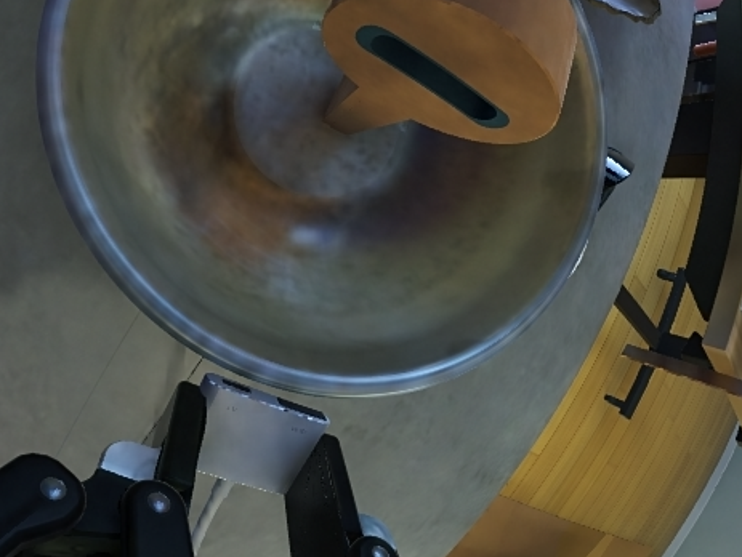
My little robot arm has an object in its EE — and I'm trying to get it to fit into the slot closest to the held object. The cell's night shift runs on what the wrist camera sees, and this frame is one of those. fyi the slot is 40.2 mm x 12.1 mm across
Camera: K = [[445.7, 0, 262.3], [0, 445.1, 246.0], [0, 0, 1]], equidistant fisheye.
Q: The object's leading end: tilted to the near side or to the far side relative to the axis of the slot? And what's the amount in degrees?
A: Far side, 1 degree
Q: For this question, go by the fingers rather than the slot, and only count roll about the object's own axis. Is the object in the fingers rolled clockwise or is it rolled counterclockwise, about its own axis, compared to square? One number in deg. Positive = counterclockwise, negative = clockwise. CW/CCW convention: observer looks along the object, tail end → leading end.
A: -2
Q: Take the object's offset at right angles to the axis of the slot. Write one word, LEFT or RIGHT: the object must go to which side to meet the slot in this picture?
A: RIGHT
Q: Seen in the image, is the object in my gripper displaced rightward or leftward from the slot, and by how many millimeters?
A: Leftward, 4.5 mm
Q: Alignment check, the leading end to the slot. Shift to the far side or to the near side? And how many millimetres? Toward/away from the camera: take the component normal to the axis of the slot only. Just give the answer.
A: Near side, 7.4 mm
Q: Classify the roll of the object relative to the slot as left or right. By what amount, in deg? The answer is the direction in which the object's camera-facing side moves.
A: Right, 1 degree
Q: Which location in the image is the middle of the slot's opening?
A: [436, 79]
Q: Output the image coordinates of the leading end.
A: [271, 396]
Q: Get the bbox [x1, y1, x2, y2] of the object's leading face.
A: [206, 369, 330, 420]
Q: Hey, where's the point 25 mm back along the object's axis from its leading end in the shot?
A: [232, 470]
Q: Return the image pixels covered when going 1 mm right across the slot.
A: 3.8
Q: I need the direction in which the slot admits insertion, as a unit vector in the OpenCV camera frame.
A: [0.43, -0.90, 0.00]
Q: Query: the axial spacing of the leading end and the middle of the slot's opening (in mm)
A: 94.2 mm
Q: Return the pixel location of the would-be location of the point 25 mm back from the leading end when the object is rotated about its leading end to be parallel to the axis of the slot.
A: [232, 469]
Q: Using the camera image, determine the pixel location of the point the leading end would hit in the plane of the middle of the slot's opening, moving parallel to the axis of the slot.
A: [416, 84]
